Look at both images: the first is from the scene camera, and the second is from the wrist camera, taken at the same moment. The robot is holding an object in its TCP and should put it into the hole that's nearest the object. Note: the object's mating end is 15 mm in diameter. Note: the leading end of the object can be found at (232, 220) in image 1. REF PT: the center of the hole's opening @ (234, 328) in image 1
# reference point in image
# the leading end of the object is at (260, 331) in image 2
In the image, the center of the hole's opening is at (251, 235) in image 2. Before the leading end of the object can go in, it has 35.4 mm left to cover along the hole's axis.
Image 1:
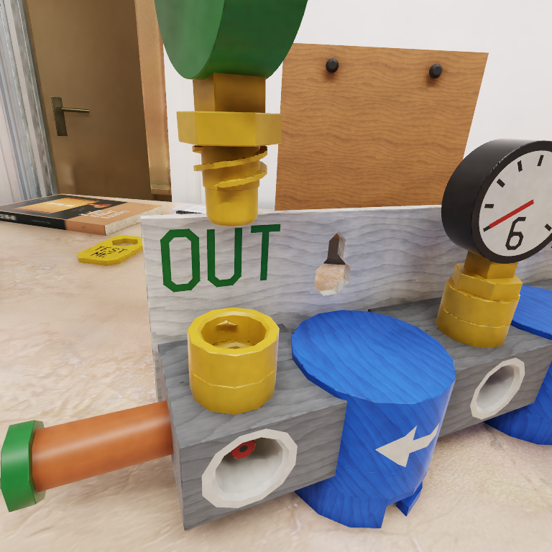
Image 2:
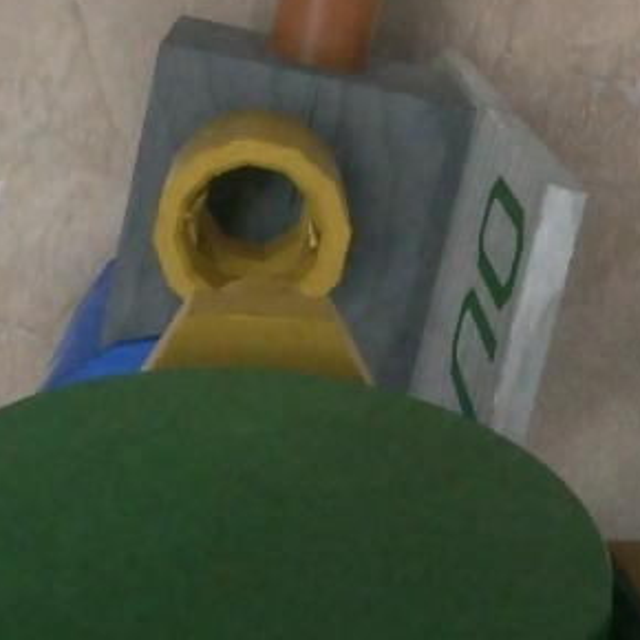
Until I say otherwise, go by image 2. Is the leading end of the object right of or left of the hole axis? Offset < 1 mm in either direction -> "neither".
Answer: Right
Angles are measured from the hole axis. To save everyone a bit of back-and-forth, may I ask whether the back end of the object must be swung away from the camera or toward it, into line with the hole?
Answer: Away
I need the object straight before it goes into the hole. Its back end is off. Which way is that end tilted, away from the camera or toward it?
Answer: Toward the camera.
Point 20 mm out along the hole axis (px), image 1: (234, 271)
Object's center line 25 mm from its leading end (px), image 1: (229, 128)
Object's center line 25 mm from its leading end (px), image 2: (255, 421)
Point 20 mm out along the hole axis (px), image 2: (246, 283)
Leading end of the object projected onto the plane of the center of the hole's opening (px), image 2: (266, 237)
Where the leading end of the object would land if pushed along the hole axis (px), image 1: (231, 325)
